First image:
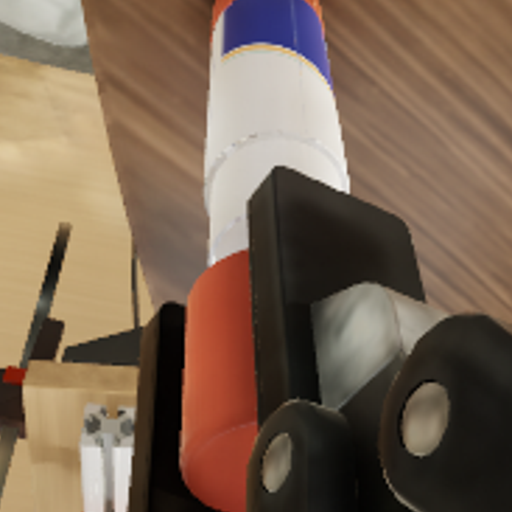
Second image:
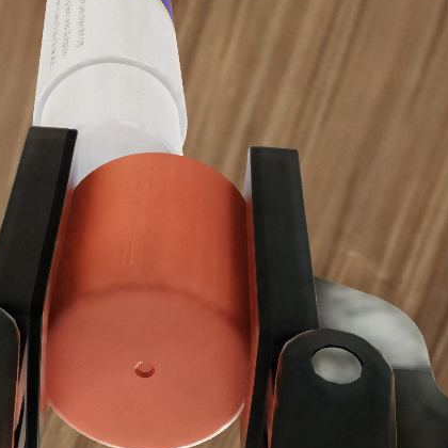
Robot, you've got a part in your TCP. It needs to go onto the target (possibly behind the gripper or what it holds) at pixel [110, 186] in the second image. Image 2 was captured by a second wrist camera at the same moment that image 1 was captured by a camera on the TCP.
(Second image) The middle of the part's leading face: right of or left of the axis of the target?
right
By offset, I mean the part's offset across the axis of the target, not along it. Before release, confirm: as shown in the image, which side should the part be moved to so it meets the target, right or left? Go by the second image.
Left
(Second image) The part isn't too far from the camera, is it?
No, it isn't.
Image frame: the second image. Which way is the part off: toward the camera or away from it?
Toward the camera, 3.5 mm.
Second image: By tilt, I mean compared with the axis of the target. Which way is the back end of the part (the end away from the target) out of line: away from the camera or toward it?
Away from the camera
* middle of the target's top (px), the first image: [279, 263]
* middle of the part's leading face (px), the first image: [282, 309]
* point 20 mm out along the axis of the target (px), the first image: [284, 352]
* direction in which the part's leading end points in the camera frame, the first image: [0.05, -0.71, 0.70]
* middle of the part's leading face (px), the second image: [157, 234]
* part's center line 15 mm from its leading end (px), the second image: [150, 308]
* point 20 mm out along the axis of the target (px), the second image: [111, 263]
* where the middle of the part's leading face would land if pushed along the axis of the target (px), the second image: [151, 163]
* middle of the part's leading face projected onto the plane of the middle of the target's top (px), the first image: [277, 227]
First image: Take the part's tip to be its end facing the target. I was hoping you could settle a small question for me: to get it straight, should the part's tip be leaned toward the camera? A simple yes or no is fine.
No
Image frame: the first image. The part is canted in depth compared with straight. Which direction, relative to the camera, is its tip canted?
Toward the camera
